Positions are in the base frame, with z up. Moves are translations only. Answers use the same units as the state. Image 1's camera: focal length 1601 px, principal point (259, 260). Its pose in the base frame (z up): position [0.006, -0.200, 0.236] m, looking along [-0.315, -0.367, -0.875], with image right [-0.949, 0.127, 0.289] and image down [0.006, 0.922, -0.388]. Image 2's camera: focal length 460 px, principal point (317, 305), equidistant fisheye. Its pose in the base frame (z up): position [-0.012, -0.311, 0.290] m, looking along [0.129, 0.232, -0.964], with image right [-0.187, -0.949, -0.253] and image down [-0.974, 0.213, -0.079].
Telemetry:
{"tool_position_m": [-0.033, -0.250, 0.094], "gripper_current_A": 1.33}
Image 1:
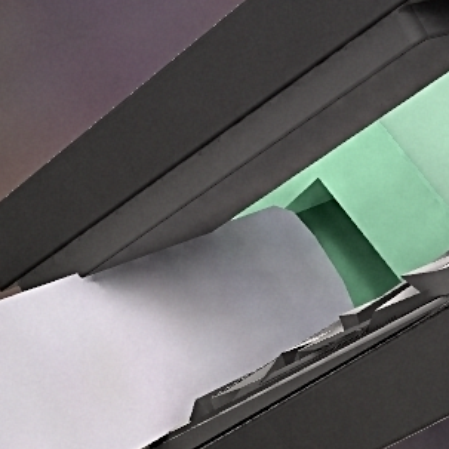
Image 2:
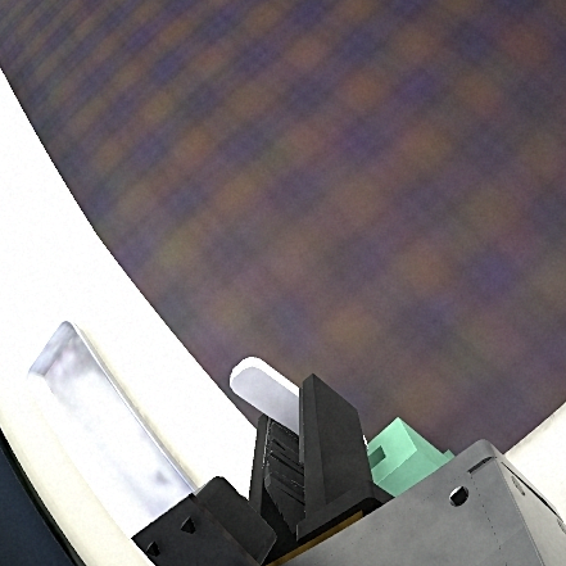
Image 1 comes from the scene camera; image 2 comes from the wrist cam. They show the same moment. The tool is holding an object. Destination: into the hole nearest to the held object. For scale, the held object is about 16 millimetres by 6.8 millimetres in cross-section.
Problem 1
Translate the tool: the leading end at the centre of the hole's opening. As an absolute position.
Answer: [-0.039, -0.253, 0.089]
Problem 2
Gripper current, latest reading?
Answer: 1.33 A
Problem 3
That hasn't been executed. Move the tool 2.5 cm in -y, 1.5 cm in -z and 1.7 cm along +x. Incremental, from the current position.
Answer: [0.017, -0.025, -0.015]
